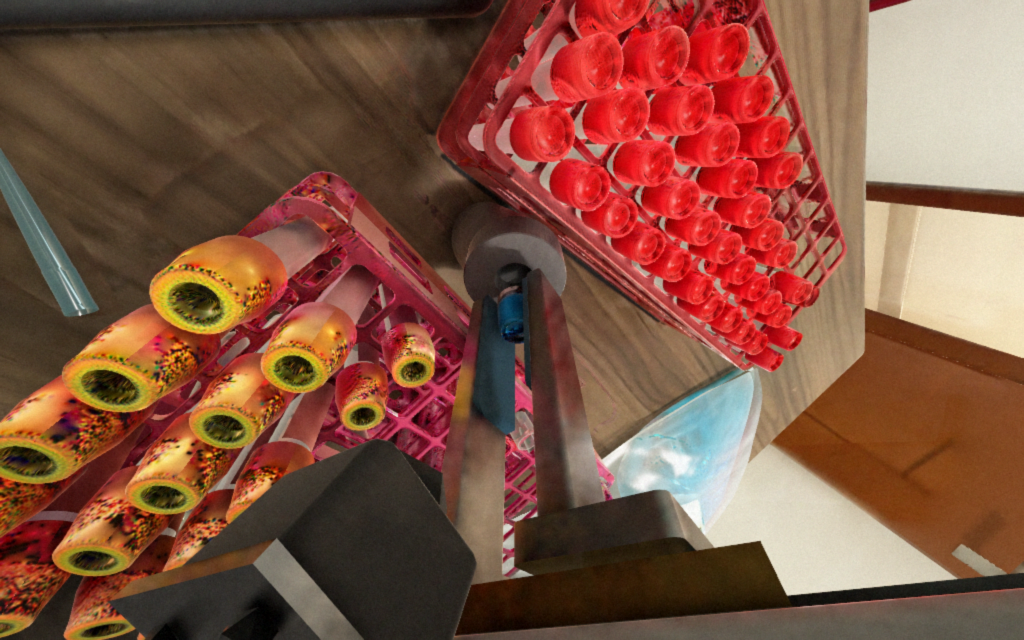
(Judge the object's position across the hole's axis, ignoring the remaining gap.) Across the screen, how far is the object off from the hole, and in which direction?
0.7 mm to the right
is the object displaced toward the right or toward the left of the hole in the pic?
toward the right
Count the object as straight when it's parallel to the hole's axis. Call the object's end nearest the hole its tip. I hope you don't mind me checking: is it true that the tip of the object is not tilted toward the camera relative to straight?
No
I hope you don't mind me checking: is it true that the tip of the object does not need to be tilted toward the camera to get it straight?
Yes
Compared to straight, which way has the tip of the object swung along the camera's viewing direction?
Toward the camera
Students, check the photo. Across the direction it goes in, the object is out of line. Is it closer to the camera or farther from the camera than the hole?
Farther
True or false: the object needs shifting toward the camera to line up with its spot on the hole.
True
